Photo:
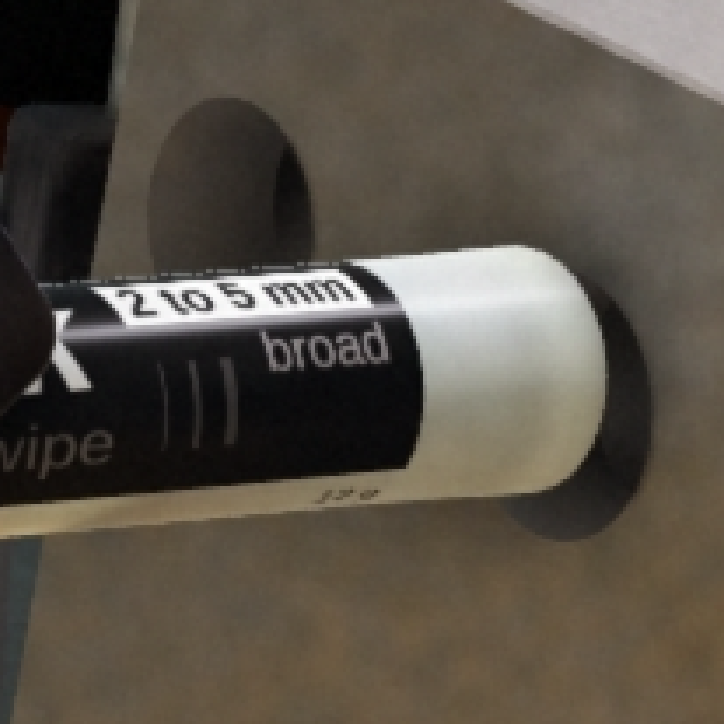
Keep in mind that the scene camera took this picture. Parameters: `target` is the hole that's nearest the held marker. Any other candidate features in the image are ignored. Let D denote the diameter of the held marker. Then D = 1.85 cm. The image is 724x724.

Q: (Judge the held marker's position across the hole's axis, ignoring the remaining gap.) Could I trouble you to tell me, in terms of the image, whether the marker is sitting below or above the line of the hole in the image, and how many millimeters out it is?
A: Above, 2.8 mm
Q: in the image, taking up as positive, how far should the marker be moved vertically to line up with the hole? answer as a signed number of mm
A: -2.8 mm
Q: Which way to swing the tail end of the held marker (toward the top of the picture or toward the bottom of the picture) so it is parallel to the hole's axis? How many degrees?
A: down, 1°
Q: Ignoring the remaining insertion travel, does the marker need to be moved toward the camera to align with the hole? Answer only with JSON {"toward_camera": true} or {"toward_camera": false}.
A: {"toward_camera": false}
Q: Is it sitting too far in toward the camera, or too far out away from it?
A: Too far in toward the camera
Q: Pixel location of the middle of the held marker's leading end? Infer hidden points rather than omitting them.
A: x=525, y=369
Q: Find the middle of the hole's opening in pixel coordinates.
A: x=556, y=404
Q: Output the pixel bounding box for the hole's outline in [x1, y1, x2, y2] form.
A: [463, 267, 652, 540]
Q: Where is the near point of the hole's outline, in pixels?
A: x=651, y=395
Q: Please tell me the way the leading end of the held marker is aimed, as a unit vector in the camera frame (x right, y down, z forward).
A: [0.75, -0.07, 0.66]
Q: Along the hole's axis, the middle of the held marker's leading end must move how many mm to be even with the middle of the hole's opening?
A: 3.6 mm
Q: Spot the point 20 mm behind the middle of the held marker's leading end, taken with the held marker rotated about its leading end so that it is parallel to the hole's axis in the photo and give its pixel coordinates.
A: x=322, y=389
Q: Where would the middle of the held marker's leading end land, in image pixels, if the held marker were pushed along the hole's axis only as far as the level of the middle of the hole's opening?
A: x=561, y=366
